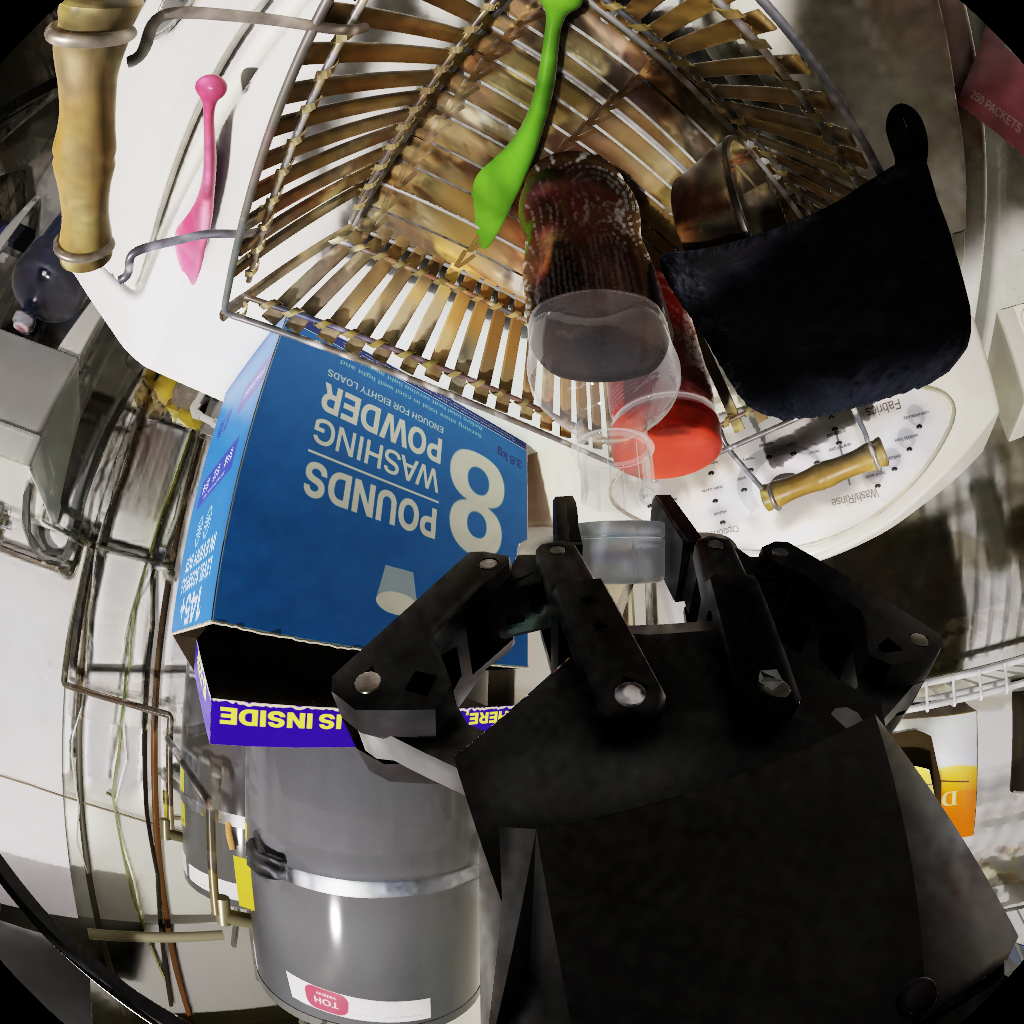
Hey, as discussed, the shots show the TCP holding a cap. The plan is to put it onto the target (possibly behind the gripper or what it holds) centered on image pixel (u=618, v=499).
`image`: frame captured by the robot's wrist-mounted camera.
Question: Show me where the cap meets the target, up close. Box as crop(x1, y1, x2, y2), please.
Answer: crop(550, 410, 730, 590)
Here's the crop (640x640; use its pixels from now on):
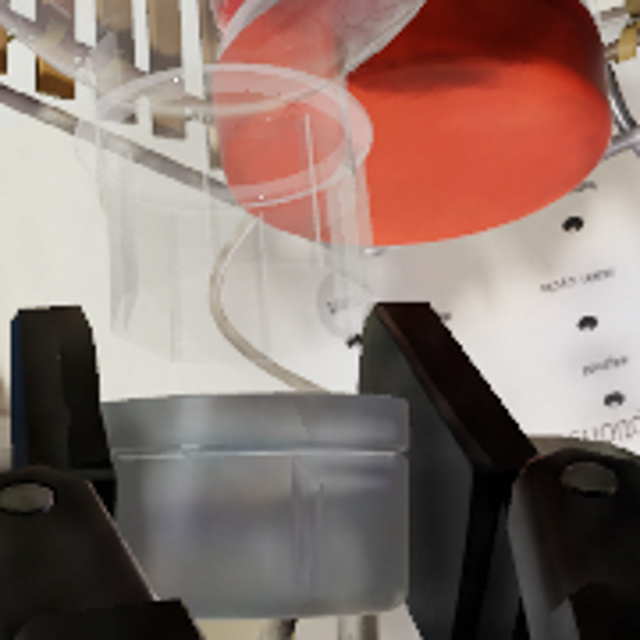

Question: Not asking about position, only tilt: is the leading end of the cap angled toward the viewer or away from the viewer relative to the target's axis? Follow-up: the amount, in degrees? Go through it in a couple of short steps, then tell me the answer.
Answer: If it were straight, the cap would be seen about 70° from end-on
It's seen about 86° from end-on
Its back end leans 86 - 70 = 16° away from the viewer, so its leading end points toward the viewer
=> 16° toward
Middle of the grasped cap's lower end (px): (245,405)
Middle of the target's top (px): (241,316)
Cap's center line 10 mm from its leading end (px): (247,511)
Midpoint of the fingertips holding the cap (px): (218,381)
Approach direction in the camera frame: [0.03, -0.93, 0.37]
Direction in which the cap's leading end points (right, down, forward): [0.00, -0.99, 0.11]
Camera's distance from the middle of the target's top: 16.3 cm
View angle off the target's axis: 67°

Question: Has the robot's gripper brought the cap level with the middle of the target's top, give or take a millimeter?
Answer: No
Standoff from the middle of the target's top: 9.7 mm
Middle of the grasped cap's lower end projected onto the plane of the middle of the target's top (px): (239,310)
